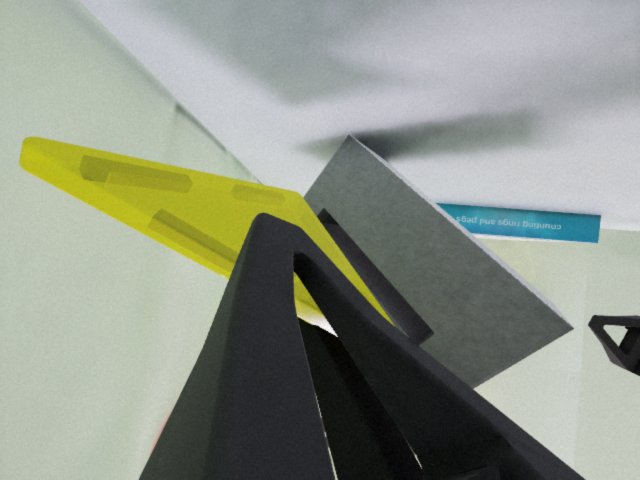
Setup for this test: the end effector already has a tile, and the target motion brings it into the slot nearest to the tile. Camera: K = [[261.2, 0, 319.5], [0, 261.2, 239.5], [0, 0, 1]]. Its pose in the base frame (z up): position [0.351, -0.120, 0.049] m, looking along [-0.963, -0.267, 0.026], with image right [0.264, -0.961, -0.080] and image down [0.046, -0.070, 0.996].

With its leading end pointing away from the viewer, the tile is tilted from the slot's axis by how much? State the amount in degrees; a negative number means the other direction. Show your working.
If it were straight, the tile would be seen about 30° from end-on
It's seen about 29° from end-on
Its rear end leans 30 - 29 = 1° toward the viewer, so its leading end points away from the viewer
Answer: +1
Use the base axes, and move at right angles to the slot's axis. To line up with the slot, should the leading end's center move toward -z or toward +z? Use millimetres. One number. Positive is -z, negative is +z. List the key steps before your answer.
Move toward the bottom of the picture ≈ 0.1 mm, along [0.21, -0.17, 0.96]
Move away from the viewer ≈ 8.1 mm, along [-0.75, 0.60, 0.27]
z: 0.1 × 0.96 + 8.1 × 0.27 = 2.3 mm
Answer: -2.3
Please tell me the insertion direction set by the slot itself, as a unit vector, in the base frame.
[-0.63, -0.78, 0.00]
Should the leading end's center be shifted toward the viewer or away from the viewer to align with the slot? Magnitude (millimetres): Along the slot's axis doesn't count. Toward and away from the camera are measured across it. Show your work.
Leading end at (347, 271), slot at (364, 268)
Gap along the axis ≈ 30.3 mm
Pushed straight in, it lands at (381, 266)
Its miss has a component of 16.8 px toward the viewer
Scale that way ≈ 2.06 px/mm
Offset = 16.8 / 2.06 = 8.2 mm
Answer: Away, 8.2 mm
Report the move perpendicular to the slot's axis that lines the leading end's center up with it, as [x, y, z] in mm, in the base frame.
[-6.1, 4.9, 2.3]
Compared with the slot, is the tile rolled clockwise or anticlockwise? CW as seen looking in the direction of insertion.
Clockwise
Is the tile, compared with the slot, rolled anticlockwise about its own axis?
No
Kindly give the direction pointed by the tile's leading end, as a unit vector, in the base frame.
[-0.66, -0.75, -0.04]
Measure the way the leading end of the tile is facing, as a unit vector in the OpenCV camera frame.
[0.55, -0.02, 0.83]
